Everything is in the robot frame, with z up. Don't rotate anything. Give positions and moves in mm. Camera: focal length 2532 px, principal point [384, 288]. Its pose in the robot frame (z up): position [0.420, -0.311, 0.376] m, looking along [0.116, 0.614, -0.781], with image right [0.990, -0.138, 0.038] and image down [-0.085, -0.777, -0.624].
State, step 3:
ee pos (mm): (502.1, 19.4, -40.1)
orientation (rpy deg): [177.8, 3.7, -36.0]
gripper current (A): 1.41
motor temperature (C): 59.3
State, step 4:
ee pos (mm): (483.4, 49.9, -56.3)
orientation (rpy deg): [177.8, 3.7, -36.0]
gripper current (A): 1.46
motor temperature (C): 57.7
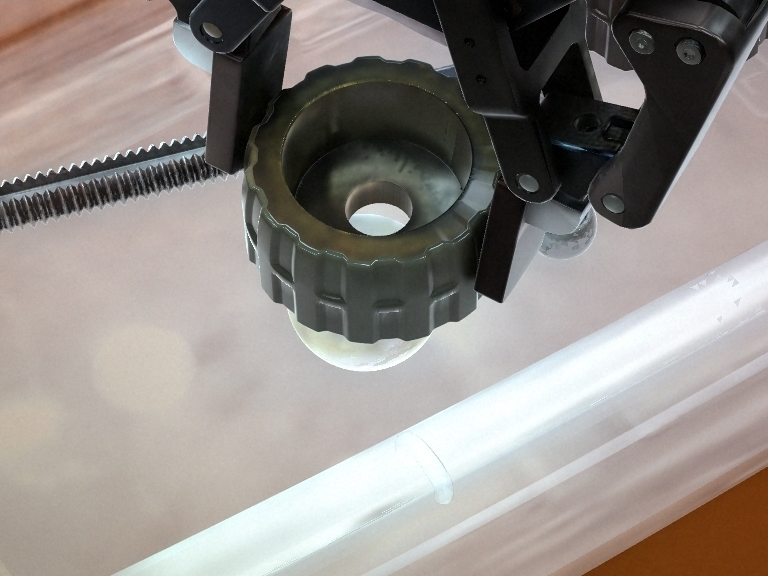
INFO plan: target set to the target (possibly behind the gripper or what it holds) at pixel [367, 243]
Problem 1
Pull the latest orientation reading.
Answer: [177.8, 3.7, -36.0]

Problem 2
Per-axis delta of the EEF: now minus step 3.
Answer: (-18.7, 30.5, -16.2)

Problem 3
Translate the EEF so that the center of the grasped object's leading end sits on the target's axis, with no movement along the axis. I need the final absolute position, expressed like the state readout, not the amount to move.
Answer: (480.6, 49.8, -56.3)
